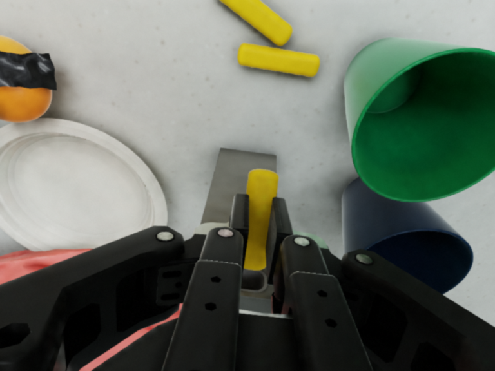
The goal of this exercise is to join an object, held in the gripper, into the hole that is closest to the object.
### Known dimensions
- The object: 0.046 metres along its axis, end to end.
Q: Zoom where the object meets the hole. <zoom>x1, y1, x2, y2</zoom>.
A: <zoom>150, 160, 320, 330</zoom>
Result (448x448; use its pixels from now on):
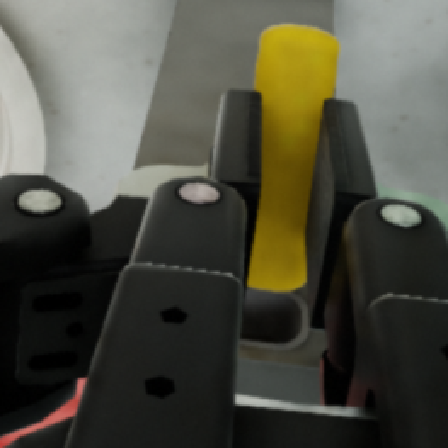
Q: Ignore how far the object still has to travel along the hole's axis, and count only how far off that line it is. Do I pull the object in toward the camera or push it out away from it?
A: Push it out away from the camera, 4 mm.
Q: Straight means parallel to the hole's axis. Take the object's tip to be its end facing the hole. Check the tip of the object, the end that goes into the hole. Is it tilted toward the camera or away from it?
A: Toward the camera
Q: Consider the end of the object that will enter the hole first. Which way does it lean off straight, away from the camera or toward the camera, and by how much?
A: Toward the camera, 33°
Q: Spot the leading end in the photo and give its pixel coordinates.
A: (266, 287)
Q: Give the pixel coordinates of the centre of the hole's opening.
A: (260, 315)
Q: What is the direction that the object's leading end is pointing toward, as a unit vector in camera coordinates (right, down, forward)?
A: [-0.13, 0.99, 0.07]
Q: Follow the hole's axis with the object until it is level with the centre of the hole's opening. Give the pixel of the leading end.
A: (258, 332)
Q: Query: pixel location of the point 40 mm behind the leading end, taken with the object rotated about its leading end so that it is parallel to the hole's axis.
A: (299, 111)
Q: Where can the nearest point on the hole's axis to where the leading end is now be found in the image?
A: (268, 270)
